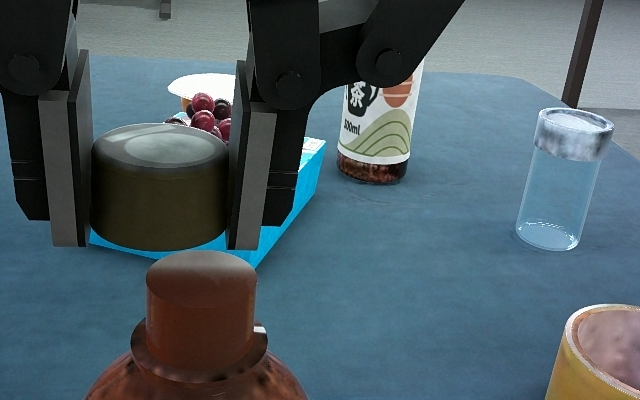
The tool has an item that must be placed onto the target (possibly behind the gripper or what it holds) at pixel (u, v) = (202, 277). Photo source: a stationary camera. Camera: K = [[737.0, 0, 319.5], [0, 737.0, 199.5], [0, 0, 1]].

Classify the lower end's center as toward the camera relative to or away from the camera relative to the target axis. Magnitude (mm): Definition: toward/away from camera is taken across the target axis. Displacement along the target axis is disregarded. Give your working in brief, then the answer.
Lower end at x=160, y=218, target at x=202, y=277
Gap along the axis ≈ 11.1 mm
Pushed straight on, it lands at x=160, y=261
Its miss has a component of 16.1 px away from the camera
Scale that way ≈ 2.26 px/mm
Offset = 16.1 / 2.26 = 7.1 mm
Final answer: 7.1 mm away

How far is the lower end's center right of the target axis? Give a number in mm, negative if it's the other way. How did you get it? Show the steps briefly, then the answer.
Lower end at x=160, y=218, target at x=202, y=277
Gap along the axis ≈ 11.1 mm
Pushed straight on, it lands at x=160, y=261
Its miss has a component of 42.4 px left
Scale that way ≈ 4.43 px/mm
Offset = 42.4 / 4.43 = 9.6 mm
Final answer: -9.6

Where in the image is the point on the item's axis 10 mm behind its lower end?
x=160, y=178

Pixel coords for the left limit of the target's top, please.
x=145, y=277

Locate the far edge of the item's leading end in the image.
x=162, y=189

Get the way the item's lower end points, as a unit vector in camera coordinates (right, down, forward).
[-0.11, 0.90, 0.42]

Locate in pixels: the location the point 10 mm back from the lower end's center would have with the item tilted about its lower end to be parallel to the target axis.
x=160, y=178
